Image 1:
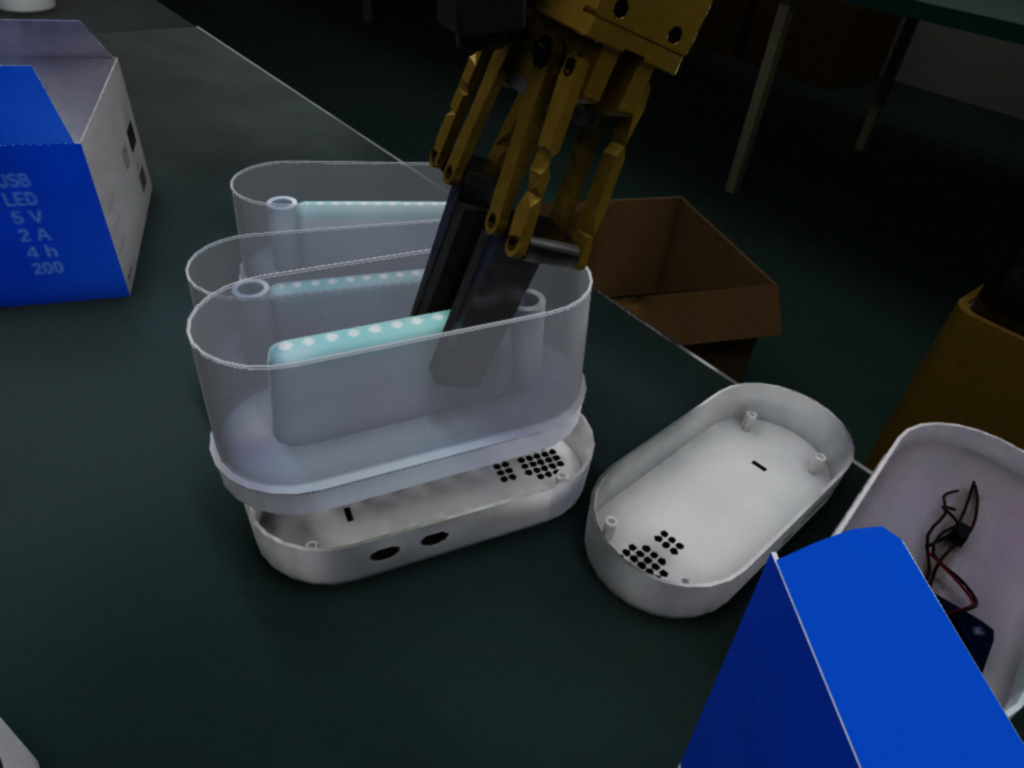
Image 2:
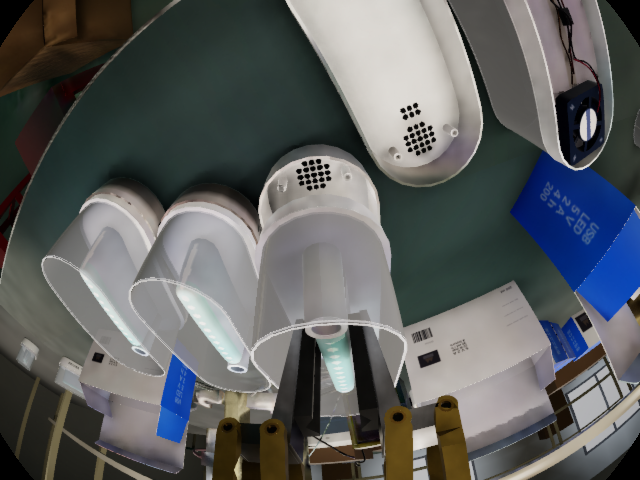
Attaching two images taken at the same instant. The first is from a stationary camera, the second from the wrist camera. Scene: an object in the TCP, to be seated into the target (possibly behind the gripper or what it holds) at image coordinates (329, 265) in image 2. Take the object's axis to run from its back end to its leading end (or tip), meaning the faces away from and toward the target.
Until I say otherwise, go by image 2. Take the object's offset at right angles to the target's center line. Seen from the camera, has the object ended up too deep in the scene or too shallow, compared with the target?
Too deep
